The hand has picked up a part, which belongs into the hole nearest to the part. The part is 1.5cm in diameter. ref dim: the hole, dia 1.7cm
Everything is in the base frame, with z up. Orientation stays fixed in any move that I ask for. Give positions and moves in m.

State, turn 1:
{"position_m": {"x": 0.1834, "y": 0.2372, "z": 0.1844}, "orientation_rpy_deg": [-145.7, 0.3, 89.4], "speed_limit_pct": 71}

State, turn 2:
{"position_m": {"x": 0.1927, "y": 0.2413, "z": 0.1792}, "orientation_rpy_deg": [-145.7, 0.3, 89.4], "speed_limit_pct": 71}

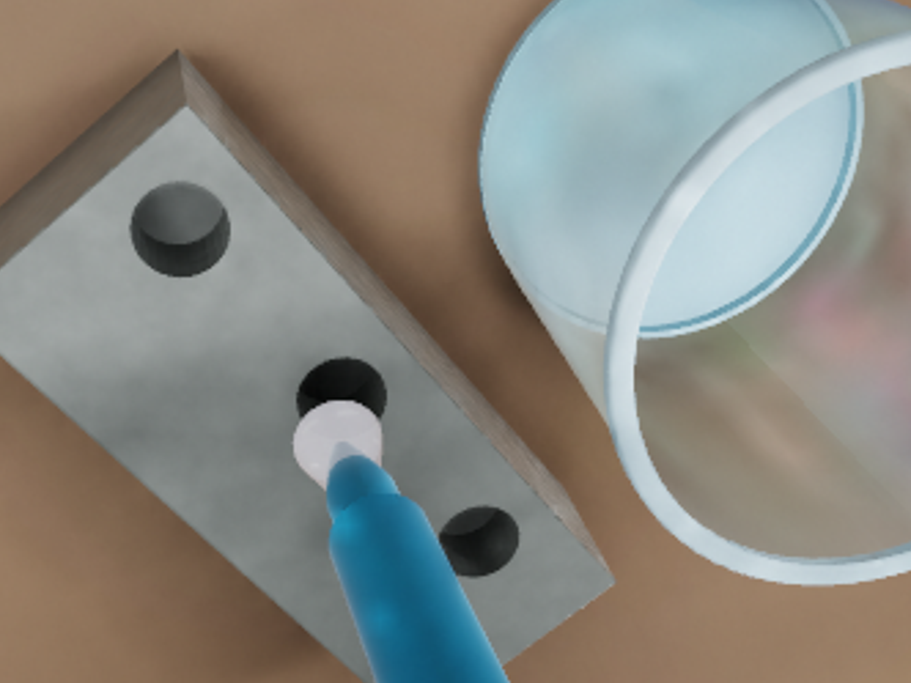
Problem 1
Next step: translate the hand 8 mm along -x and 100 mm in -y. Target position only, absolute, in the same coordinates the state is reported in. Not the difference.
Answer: {"x": 0.1847, "y": 0.1413, "z": 0.1792}
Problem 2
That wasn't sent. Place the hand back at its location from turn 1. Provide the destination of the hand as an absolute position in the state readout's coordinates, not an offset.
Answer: {"x": 0.1834, "y": 0.2372, "z": 0.1844}
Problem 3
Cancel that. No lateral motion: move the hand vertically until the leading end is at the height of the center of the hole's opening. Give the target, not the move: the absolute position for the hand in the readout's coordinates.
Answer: {"x": 0.1927, "y": 0.2413, "z": 0.1519}
